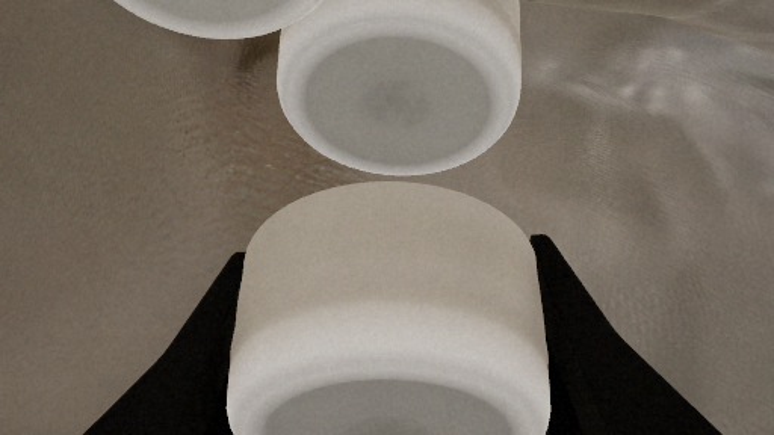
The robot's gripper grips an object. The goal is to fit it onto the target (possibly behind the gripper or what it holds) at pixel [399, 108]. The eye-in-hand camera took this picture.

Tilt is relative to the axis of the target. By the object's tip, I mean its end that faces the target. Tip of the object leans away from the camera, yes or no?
Yes
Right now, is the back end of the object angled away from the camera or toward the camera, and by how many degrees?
Toward the camera, 5 degrees
